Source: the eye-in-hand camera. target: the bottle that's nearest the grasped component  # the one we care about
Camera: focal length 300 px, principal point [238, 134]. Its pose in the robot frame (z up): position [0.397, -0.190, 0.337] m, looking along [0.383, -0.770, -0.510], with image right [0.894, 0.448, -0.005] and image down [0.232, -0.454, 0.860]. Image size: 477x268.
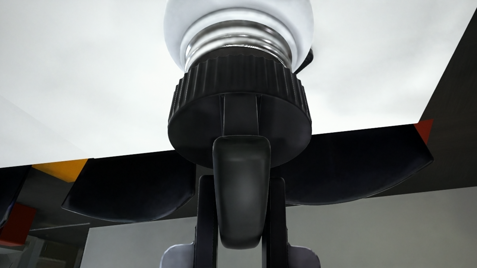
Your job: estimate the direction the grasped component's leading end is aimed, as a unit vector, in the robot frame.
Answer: [0.02, -0.06, -1.00]
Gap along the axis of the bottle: 13.5 mm
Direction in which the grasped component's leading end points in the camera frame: [0.00, -0.83, 0.56]

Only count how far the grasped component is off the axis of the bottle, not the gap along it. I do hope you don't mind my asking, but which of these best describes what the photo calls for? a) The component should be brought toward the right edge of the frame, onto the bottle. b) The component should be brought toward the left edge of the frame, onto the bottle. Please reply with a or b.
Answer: b

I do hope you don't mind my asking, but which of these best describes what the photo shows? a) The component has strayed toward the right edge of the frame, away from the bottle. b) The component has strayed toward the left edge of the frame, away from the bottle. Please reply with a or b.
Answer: a
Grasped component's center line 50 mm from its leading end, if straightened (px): [239, 196]

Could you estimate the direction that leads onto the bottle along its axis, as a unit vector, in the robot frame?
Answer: [0.00, 0.00, -1.00]
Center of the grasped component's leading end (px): [239, 104]
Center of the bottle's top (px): [237, 84]

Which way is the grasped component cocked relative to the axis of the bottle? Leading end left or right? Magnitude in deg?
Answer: Left, 1°

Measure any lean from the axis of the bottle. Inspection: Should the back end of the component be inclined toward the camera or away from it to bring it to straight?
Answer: The back end should be inclined 4° away from the camera.

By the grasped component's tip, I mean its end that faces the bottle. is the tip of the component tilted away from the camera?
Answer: yes
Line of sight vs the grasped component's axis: 50°
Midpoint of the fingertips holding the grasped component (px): [240, 185]
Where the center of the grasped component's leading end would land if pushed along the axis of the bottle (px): [239, 84]
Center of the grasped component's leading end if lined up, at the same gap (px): [237, 104]
